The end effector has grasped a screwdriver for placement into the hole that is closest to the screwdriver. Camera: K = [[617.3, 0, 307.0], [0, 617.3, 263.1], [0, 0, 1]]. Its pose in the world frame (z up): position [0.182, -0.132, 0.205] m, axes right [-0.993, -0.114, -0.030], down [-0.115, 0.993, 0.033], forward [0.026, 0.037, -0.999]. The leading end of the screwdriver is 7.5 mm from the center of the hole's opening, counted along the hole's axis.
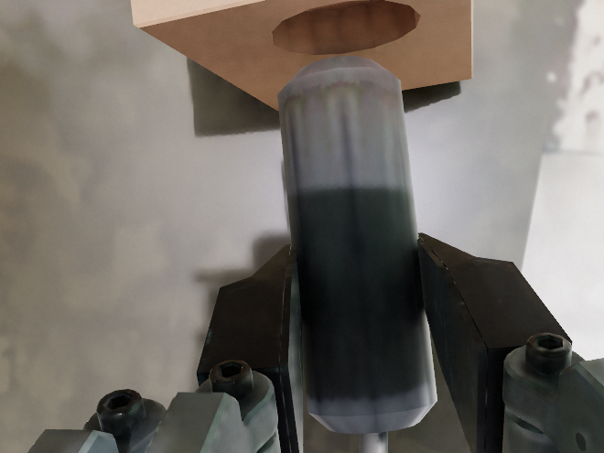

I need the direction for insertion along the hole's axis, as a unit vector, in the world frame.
[0.22, -0.98, 0.00]
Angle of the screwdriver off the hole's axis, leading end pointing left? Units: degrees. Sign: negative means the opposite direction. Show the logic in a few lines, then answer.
Leading end at [337, 73]
50 mm back along its center line: [356, 297]
If it were straight, that would be at [360, 296]
The difference has a component of 3.4 px left
At about 4.54 px/mm, that's 3.4 / 4.54 = 0.7 mm
Its tail end leans asin(0.7 / 50) = 1° that way, so its leading end points right
So: -1
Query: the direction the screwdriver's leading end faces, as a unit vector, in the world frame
[0.19, -0.97, -0.11]
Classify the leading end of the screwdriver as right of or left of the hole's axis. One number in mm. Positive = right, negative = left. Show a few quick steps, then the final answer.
Leading end at [337, 73], hole at [344, 30]
Gap along the axis ≈ 7.5 mm
Pushed straight in, it lands at [334, 39]
Its miss has a component of 11.5 px left
Scale that way ≈ 4.6 px/mm
Offset = 11.5 / 4.6 = 2.5 mm
So: -2.5
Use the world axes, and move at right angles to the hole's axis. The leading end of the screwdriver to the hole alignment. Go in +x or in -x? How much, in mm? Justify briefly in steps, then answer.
Move right ≈ 2.5 mm, along [-0.97, -0.22, 0.06]
Move away from the camera ≈ -5.1 mm, along [-0.05, -0.01, -1.00]
x: 2.5 × -0.97 + -5.1 × -0.05 = -2.2 mm
So: -x, 2.2 mm
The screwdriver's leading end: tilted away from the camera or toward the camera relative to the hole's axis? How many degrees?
Away, 7 degrees
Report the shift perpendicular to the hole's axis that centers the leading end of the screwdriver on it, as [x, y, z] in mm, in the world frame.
[-2.2, -0.5, 5.2]
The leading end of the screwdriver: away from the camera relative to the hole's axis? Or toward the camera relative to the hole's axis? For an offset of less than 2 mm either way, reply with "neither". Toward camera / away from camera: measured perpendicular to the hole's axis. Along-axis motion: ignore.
Away
